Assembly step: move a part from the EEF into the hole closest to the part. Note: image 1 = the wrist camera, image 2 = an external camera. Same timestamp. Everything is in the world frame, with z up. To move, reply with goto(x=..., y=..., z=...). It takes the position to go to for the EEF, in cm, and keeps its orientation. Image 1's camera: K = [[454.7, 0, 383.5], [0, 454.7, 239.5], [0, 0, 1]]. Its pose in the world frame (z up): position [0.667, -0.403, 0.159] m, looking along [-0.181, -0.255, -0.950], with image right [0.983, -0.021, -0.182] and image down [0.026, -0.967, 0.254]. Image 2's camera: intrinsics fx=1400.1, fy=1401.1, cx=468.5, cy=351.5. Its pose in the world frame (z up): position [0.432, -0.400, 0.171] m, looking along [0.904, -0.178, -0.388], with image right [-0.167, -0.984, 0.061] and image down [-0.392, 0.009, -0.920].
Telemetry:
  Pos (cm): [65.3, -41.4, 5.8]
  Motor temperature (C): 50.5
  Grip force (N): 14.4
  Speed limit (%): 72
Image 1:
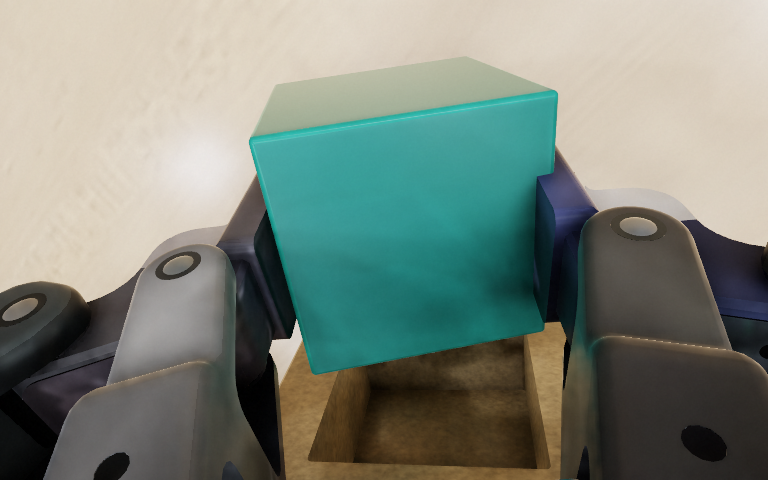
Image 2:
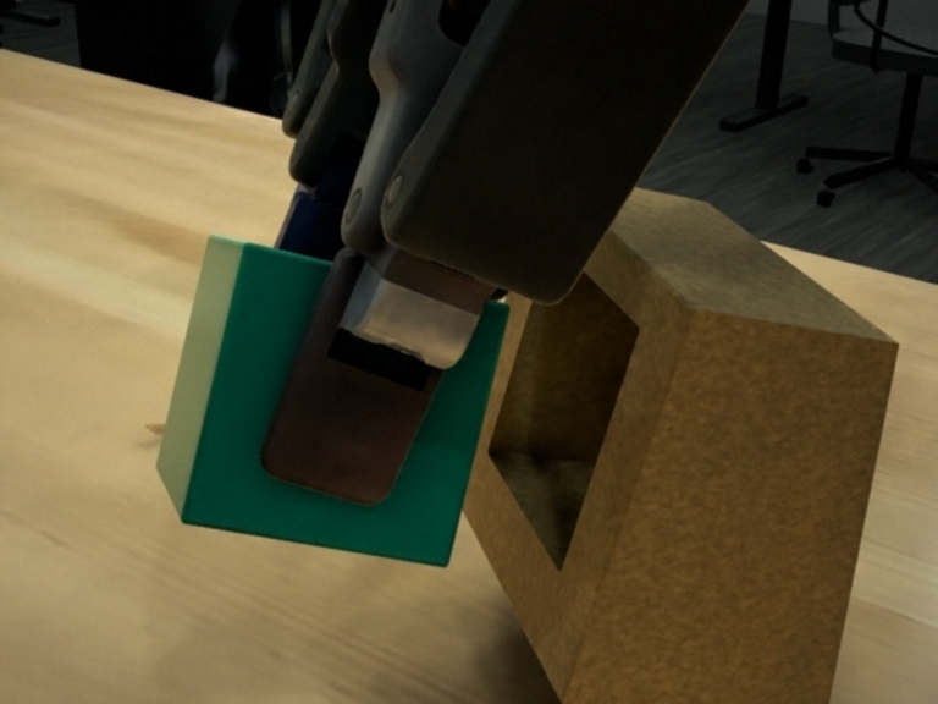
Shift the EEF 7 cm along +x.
goto(x=72.3, y=-41.4, z=5.8)
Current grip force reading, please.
14.4 N
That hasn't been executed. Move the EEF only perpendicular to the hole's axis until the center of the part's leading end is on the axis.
goto(x=65.6, y=-41.5, z=6.4)
